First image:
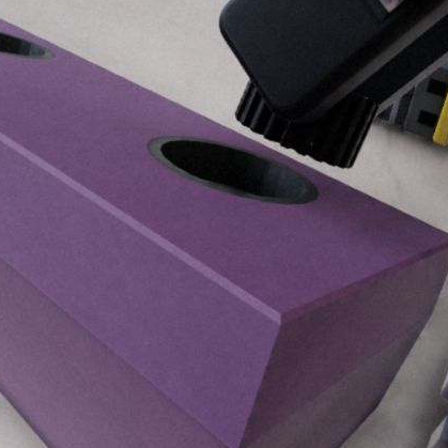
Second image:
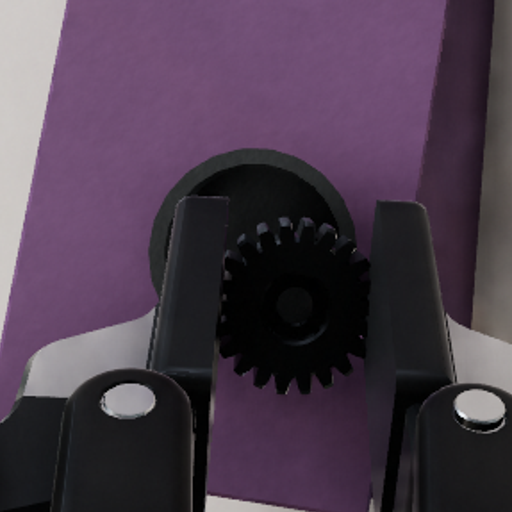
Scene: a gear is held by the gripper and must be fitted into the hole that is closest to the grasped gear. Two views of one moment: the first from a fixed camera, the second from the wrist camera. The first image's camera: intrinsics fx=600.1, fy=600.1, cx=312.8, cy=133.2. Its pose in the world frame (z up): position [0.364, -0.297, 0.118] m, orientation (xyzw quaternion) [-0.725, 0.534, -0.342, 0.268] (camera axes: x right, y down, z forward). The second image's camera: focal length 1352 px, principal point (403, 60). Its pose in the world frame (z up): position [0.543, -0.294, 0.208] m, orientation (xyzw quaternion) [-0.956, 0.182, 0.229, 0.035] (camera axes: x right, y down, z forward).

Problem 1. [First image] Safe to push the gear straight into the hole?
Not yet. Tilt the gear's rear end 6° left and 4° closer to the camera, pivoting on its leading end. Move the gear 7.9 mm left and 3.0 mm closer to the camera. Then push it straight in.
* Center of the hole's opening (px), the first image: (235, 167)
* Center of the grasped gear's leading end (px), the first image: (293, 142)
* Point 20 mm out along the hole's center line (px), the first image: (271, 50)
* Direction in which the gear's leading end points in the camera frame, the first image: [-0.40, 0.91, 0.10]
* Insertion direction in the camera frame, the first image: [-0.31, 0.93, 0.17]
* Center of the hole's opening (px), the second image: (253, 252)
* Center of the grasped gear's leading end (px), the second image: (292, 297)
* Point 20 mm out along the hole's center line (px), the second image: (237, 254)
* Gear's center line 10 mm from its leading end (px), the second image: (295, 306)
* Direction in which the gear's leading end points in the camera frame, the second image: [-0.11, 0.06, 0.99]
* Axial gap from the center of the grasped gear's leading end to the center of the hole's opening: 6.4 mm
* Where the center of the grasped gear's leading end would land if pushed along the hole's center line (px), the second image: (295, 295)
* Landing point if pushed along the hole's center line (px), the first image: (281, 177)
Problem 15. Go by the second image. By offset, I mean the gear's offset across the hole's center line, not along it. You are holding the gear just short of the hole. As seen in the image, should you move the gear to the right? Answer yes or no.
No
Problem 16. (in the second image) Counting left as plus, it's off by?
-6.0 mm
